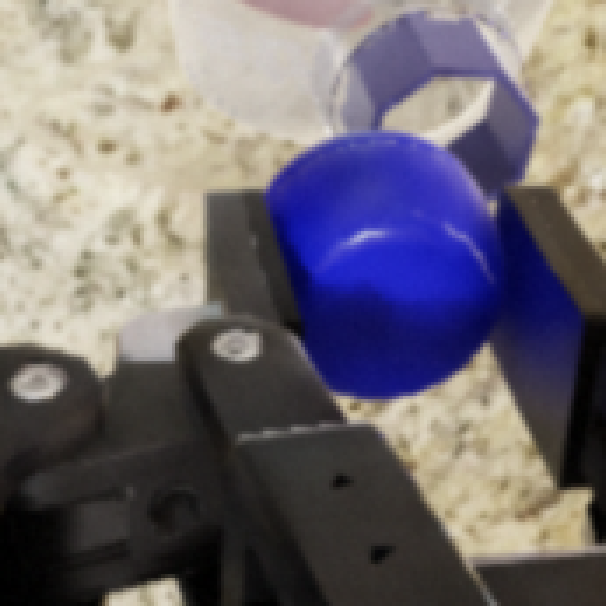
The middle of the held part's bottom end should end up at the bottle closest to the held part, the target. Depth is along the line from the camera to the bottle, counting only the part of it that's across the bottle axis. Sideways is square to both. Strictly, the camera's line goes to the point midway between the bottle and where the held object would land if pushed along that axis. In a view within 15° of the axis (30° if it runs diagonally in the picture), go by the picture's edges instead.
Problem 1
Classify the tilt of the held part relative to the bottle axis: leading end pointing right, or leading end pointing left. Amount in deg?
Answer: right, 1 degree

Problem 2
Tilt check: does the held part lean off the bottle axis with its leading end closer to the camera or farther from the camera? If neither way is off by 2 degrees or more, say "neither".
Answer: farther

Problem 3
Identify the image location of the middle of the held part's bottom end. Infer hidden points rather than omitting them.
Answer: [365, 228]

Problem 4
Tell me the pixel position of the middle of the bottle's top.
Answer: [452, 146]

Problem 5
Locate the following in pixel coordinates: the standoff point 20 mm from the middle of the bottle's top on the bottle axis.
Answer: [491, 227]

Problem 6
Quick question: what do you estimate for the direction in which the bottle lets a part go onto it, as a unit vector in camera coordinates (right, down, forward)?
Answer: [-0.07, -0.50, 0.86]

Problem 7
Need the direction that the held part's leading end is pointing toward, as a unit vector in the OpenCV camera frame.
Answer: [-0.02, -0.46, 0.89]

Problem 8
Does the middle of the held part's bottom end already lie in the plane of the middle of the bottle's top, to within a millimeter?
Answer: no

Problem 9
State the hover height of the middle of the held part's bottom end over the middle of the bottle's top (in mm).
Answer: 14.2 mm

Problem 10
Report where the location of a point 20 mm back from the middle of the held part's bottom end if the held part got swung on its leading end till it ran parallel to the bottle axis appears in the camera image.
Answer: [398, 323]
